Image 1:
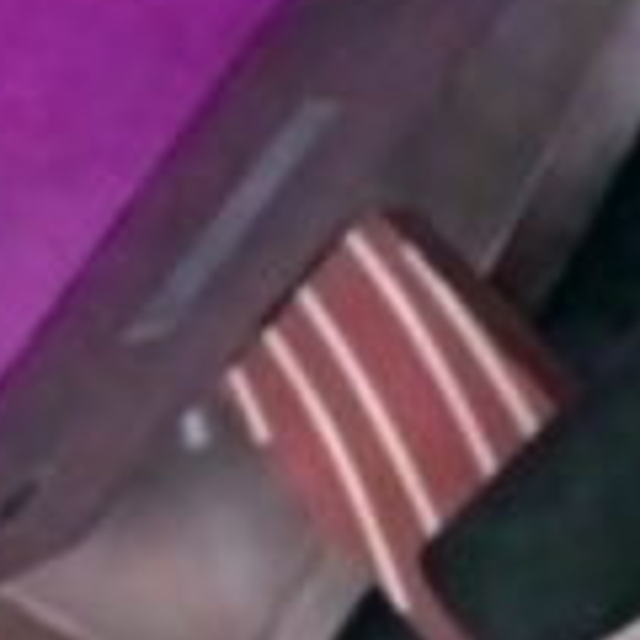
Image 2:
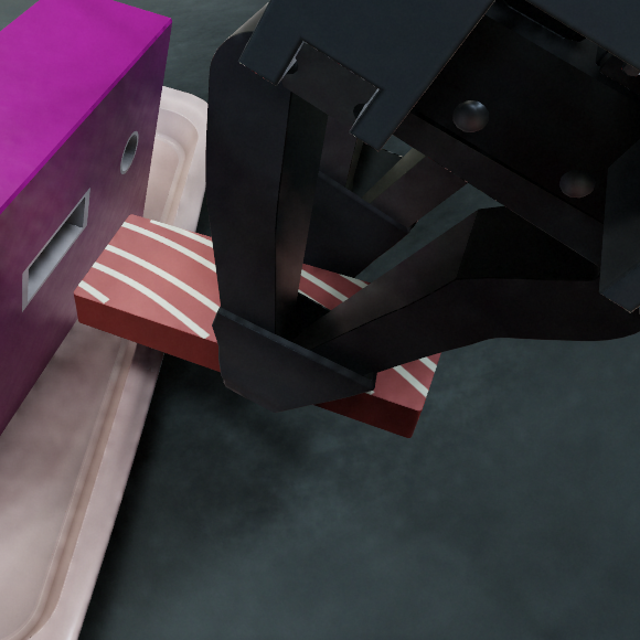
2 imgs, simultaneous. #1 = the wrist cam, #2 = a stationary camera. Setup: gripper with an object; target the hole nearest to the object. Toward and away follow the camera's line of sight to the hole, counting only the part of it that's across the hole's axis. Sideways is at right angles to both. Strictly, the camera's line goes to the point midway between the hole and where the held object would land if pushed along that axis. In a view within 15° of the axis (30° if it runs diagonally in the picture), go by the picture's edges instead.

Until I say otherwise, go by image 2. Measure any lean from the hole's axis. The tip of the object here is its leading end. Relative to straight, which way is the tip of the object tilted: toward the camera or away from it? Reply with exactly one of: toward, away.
away
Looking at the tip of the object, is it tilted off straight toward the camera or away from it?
Away
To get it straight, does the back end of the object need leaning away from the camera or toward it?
Away from the camera
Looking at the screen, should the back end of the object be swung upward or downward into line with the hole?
downward
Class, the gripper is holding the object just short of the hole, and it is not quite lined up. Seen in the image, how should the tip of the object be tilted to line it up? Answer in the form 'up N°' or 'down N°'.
up 2°
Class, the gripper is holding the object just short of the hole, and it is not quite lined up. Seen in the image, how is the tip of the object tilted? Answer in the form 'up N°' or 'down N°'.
down 2°
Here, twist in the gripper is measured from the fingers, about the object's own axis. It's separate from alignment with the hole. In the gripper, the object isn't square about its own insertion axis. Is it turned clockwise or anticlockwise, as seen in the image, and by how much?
anticlockwise, 6°
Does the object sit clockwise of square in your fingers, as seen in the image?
No
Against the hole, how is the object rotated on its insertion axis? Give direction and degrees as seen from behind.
Anticlockwise 5°
